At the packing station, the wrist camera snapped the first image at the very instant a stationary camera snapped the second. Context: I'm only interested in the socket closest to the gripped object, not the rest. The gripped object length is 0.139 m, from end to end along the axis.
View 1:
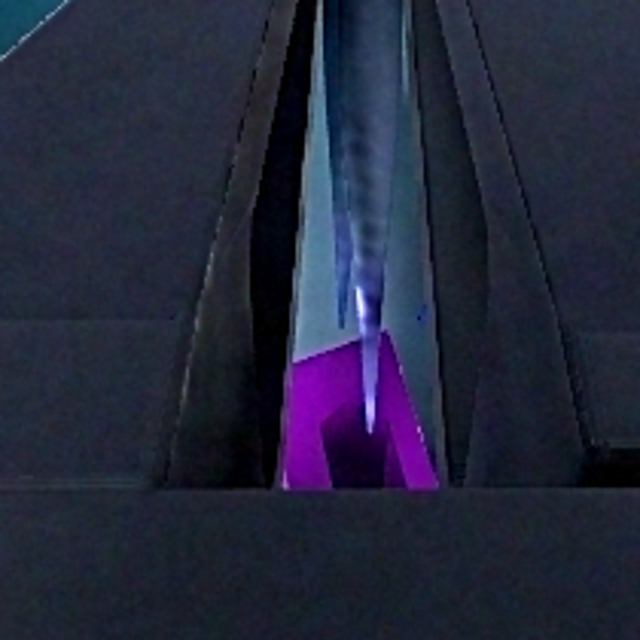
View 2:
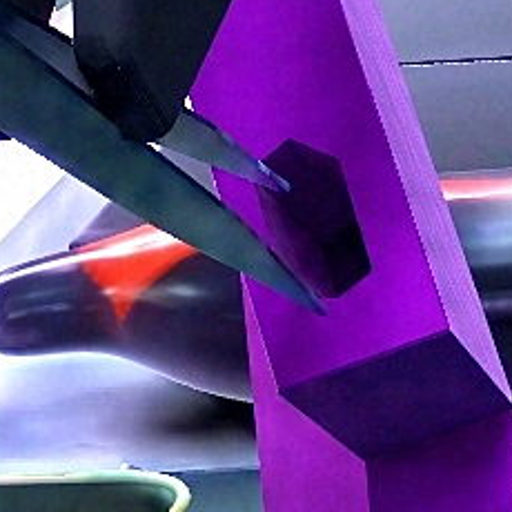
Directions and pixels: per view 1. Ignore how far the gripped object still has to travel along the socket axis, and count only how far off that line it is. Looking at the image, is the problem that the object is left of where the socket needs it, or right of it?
It's left of it.
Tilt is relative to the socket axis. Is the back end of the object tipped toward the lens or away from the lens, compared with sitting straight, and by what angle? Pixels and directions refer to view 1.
Away from the lens, 6°
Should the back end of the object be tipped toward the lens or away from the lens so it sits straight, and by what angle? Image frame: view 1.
Toward the lens, 6°
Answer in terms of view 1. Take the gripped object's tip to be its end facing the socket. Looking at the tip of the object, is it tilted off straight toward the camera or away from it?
Toward
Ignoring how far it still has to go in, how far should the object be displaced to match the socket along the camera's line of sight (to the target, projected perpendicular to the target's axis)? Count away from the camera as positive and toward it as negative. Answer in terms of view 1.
-5.9 mm
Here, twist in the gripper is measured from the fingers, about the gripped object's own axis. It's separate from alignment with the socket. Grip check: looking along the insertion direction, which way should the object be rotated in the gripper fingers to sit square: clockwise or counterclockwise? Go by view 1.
Clockwise
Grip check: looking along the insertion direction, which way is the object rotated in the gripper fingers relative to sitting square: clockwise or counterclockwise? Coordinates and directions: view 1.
Counterclockwise
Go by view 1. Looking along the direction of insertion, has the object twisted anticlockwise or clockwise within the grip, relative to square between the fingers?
anticlockwise
